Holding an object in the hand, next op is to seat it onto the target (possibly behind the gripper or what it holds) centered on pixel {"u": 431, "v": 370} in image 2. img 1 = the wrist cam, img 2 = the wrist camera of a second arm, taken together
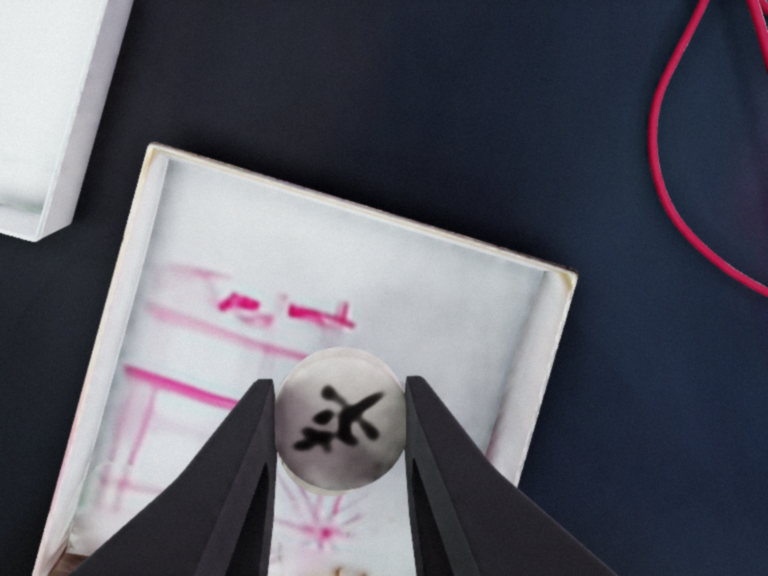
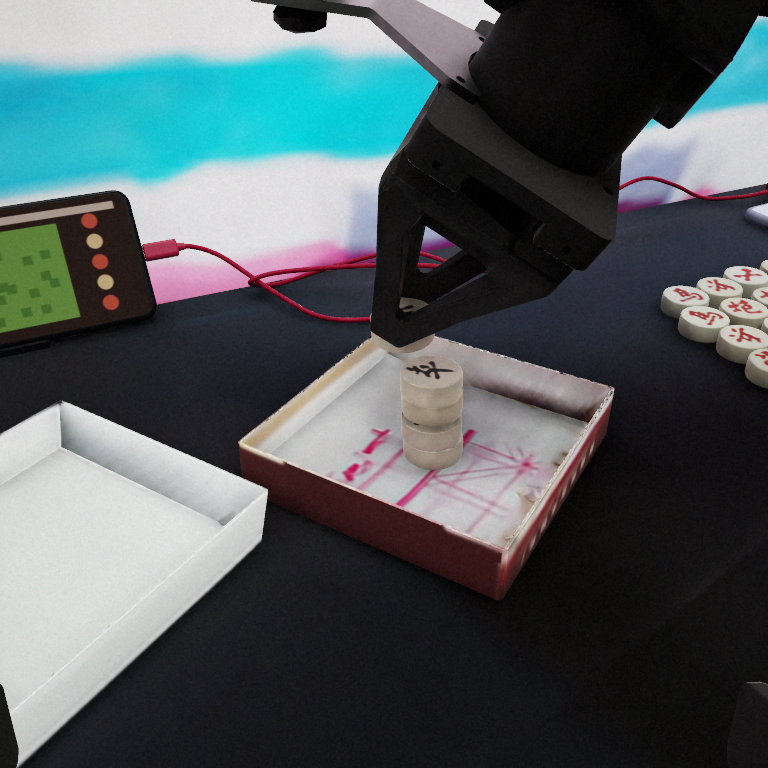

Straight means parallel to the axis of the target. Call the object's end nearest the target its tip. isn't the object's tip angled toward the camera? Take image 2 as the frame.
no

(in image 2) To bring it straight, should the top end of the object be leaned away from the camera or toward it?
Lean it 6 degrees away from the camera.

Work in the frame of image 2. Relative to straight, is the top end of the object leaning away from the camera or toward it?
It leans 6 degrees toward the camera.

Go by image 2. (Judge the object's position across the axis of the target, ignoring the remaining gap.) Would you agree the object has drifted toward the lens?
No

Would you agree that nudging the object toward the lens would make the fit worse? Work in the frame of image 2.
No

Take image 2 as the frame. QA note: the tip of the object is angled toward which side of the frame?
Right

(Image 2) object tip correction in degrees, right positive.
-2

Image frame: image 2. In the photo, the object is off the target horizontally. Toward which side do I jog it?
The right side

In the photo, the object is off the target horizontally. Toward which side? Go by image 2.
The left side

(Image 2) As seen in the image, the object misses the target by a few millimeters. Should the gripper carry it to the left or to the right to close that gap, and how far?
To the right, 12.2 mm
